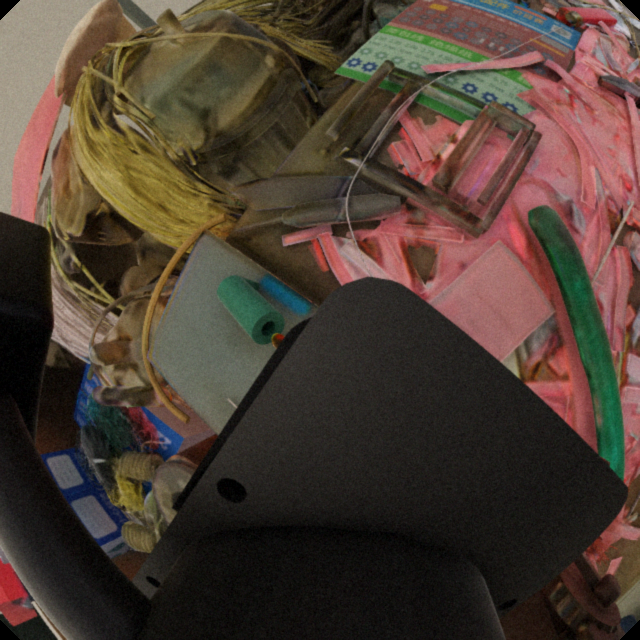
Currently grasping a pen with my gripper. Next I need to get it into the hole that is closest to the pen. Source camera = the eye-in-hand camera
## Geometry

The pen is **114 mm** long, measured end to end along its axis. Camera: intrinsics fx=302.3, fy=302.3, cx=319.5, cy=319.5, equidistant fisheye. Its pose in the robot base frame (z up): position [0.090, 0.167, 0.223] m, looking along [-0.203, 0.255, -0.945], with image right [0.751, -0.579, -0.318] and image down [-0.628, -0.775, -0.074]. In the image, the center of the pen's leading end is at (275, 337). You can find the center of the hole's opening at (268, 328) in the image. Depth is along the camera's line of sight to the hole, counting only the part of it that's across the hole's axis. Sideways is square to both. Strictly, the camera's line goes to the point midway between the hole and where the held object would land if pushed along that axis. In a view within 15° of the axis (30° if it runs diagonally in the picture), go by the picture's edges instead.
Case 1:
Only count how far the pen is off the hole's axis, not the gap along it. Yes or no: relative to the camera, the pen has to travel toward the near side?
Yes
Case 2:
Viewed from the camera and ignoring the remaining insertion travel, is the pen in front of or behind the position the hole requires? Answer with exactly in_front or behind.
behind
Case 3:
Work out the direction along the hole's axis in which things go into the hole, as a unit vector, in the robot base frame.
[-0.27, 0.90, -0.35]
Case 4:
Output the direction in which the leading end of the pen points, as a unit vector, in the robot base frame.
[-0.26, 0.91, -0.34]
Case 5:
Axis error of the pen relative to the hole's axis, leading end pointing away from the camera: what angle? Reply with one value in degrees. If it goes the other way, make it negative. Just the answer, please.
-0.8
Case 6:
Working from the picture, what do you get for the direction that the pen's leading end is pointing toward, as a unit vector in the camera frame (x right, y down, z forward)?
[-0.61, -0.51, 0.60]
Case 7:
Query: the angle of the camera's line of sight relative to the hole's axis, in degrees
46.2
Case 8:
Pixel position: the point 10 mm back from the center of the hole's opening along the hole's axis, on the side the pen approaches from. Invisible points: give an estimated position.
(277, 337)
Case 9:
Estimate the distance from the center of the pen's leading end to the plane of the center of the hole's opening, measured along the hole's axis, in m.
0.0041
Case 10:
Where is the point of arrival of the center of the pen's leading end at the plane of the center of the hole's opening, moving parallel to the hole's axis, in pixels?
(271, 333)
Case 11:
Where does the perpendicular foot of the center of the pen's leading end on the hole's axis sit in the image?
(272, 332)
